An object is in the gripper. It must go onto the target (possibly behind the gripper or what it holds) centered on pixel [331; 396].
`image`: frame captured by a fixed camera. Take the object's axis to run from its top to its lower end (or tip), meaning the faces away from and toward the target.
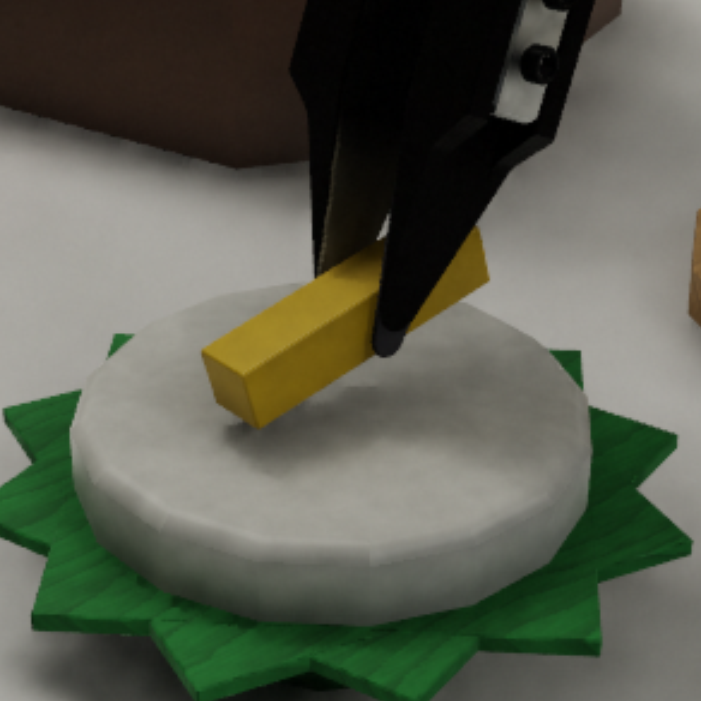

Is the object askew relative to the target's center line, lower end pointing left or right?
right
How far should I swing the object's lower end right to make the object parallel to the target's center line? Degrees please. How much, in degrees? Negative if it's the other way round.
-13
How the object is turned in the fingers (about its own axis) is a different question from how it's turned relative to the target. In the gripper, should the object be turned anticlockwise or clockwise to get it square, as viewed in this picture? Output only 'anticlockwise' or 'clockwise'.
anticlockwise
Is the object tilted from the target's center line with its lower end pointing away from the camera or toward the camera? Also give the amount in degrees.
away, 5 degrees
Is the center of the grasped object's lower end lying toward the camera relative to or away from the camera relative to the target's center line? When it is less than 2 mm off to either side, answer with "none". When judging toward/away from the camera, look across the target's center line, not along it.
none
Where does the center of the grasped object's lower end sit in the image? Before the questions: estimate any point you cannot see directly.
[355, 342]
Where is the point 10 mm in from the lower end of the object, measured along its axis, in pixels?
[341, 286]
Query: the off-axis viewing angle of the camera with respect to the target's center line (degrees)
58 degrees
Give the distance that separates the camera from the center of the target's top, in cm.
30.8 cm
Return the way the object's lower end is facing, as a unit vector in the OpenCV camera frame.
[0.23, 0.76, 0.60]
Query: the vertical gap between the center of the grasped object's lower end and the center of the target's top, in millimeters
8.4 mm
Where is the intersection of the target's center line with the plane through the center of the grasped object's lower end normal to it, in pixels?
[332, 347]
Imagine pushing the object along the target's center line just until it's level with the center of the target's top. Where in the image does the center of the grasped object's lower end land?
[355, 391]
